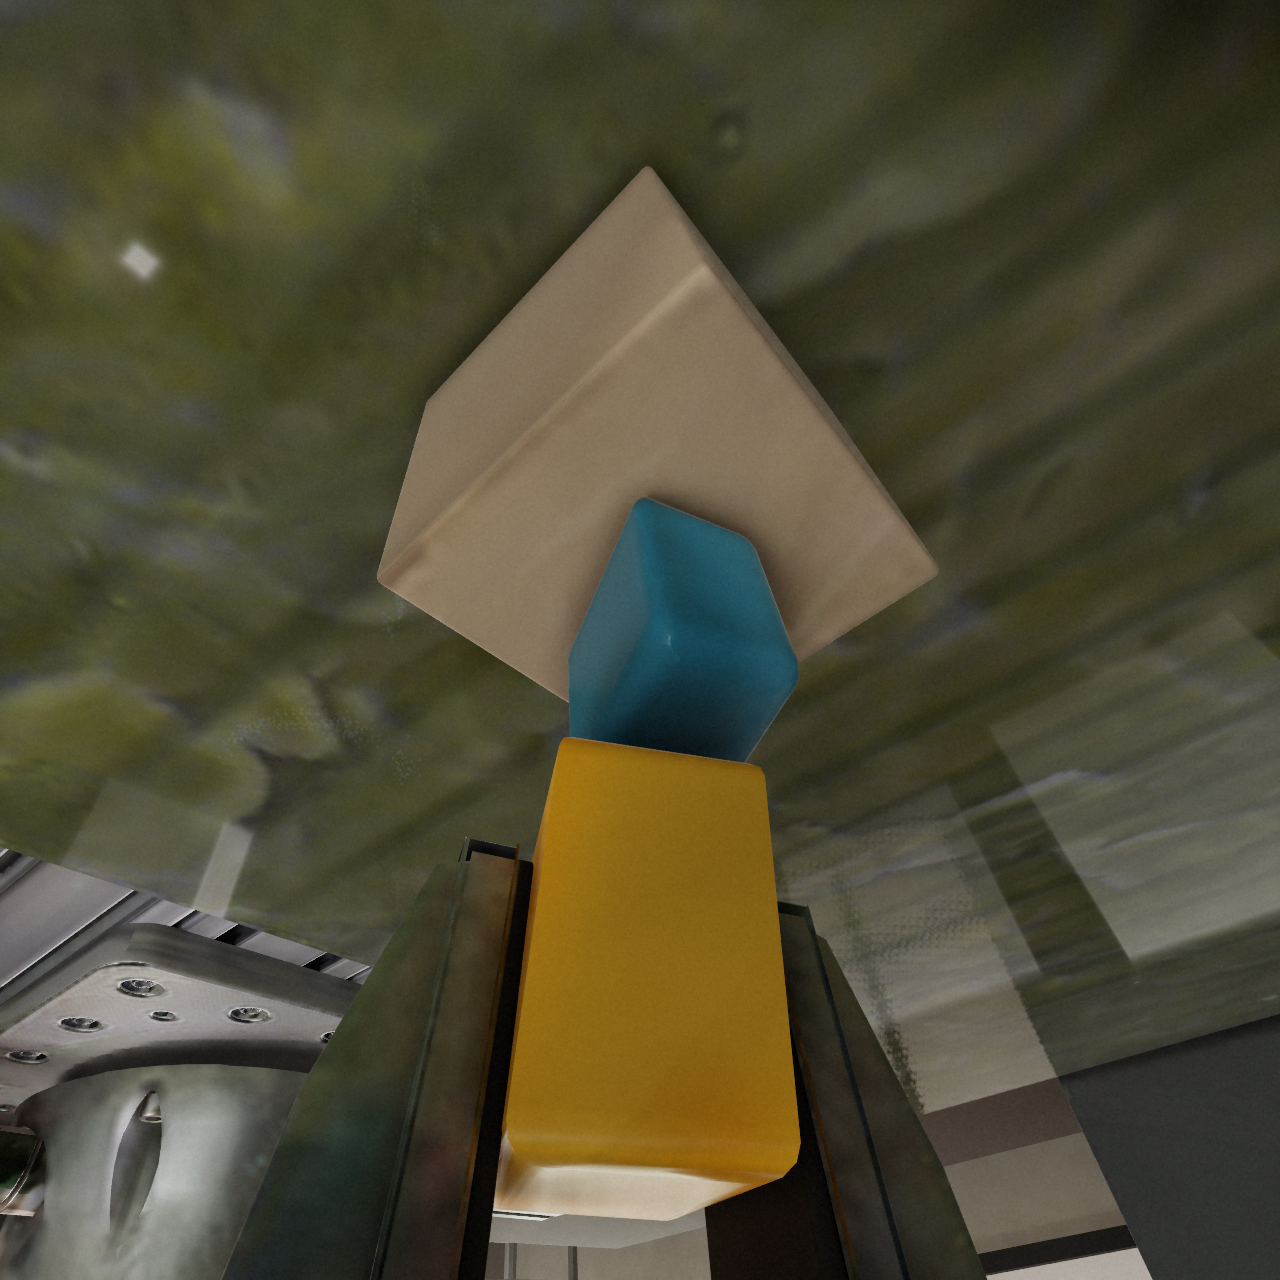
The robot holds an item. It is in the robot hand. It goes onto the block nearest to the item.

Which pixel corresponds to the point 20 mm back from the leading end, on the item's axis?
(616, 1033)
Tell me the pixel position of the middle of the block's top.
(690, 741)
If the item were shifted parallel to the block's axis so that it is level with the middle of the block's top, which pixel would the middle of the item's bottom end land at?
(619, 748)
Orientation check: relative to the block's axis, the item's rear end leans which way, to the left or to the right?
left
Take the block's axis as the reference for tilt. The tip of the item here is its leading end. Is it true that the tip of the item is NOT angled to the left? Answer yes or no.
yes
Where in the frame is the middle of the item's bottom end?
(627, 828)
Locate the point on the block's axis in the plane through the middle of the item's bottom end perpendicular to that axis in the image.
(705, 820)
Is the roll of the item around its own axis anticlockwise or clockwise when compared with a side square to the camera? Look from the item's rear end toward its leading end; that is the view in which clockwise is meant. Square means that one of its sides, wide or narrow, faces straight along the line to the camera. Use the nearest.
clockwise
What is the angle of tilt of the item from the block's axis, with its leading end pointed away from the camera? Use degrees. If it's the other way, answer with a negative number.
-2.8
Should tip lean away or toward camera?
away
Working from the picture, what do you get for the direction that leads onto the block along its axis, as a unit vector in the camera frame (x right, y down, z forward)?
[-0.10, -0.67, 0.73]
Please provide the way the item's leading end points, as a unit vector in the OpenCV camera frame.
[0.04, -0.72, 0.69]
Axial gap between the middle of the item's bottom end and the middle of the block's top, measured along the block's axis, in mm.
10.9 mm
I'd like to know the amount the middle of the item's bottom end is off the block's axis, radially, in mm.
8.5 mm
